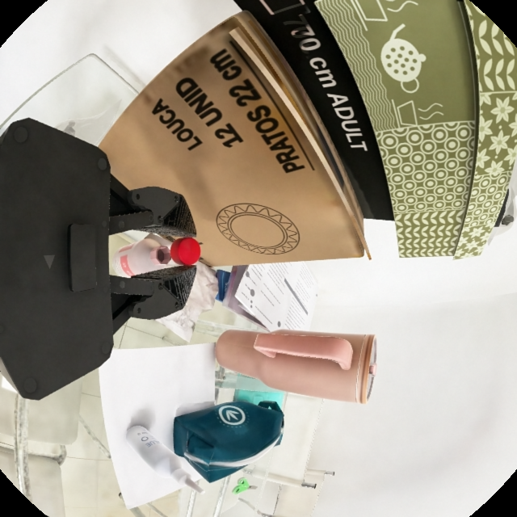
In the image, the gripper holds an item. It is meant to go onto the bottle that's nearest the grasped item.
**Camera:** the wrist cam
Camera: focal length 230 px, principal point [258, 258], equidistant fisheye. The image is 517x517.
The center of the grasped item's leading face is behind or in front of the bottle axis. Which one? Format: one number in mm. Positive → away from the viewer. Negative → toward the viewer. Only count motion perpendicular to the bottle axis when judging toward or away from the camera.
2
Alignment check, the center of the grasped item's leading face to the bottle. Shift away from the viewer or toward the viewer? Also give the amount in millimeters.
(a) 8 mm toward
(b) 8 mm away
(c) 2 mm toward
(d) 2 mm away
c
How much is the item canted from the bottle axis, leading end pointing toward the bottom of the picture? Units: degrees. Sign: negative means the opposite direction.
-3.7
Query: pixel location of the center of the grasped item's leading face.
[181, 251]
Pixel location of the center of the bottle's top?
[163, 254]
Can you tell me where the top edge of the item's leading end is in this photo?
[179, 238]
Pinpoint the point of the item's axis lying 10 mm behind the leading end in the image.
[187, 251]
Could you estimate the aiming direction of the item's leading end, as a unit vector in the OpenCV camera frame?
[-0.76, 0.00, 0.65]
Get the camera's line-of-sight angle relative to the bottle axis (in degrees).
31.7
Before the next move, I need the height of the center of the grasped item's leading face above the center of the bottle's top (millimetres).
26
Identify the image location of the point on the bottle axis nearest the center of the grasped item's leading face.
[179, 252]
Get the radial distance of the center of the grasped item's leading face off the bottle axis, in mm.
2
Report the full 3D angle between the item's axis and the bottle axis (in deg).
7.3
